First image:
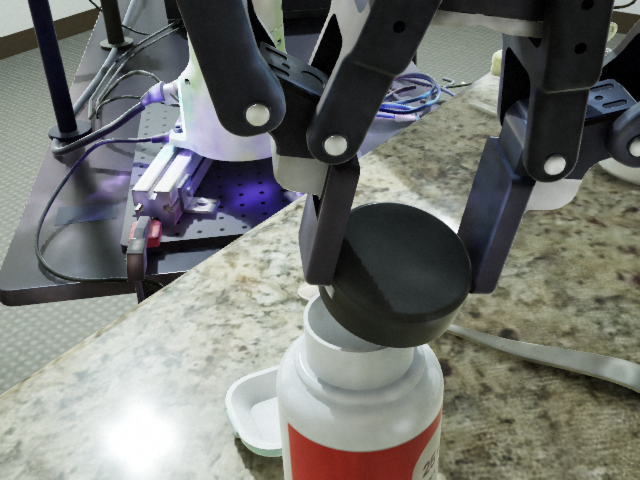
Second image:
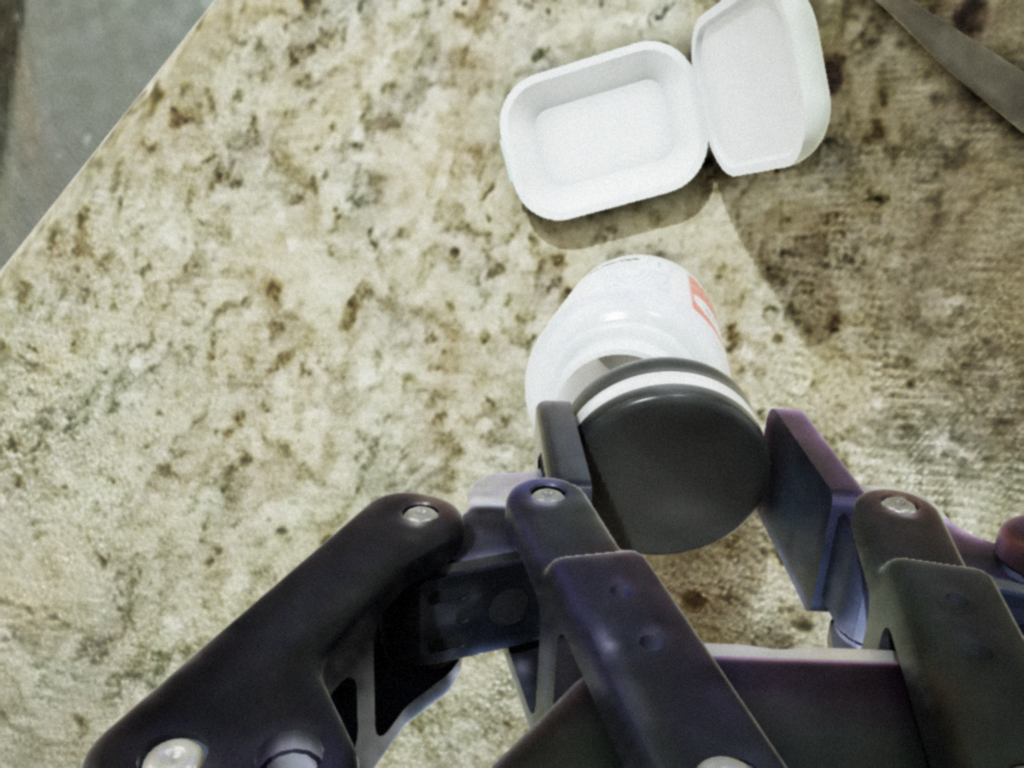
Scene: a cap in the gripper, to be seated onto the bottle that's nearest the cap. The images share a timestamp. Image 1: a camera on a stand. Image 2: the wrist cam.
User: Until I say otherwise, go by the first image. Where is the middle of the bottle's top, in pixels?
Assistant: (358, 315)
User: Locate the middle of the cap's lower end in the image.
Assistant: (387, 287)
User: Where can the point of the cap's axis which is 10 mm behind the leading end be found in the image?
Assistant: (396, 265)
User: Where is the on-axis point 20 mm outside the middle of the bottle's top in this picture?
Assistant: (358, 257)
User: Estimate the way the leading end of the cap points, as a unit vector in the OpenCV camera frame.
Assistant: [-0.17, 0.63, 0.75]
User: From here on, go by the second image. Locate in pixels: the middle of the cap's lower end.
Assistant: (657, 438)
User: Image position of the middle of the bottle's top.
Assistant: (619, 420)
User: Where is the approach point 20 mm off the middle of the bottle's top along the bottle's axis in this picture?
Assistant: (613, 449)
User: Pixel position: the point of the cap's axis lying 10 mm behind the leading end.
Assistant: (663, 468)
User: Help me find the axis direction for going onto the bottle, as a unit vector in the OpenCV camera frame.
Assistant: [0.18, -0.25, 0.95]
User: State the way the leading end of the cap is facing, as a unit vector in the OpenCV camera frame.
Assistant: [0.01, -0.54, 0.84]
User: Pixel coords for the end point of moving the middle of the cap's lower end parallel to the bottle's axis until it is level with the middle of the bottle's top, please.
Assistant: (657, 425)
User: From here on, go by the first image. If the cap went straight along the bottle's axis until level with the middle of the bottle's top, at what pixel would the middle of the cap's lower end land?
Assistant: (387, 313)
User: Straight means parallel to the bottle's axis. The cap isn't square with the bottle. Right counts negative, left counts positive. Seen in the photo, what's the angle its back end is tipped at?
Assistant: -13°
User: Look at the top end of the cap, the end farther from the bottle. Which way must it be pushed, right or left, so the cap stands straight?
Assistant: Left
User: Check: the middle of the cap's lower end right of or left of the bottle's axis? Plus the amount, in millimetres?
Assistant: Right, 8 mm
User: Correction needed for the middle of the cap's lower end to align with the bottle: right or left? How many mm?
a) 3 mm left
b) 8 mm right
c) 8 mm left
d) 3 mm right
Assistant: c
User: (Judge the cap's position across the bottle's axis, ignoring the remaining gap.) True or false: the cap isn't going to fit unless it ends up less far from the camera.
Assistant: True
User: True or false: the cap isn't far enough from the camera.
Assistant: False
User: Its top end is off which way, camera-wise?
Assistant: Toward the camera.
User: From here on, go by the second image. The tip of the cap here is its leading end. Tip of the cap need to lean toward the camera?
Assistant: No
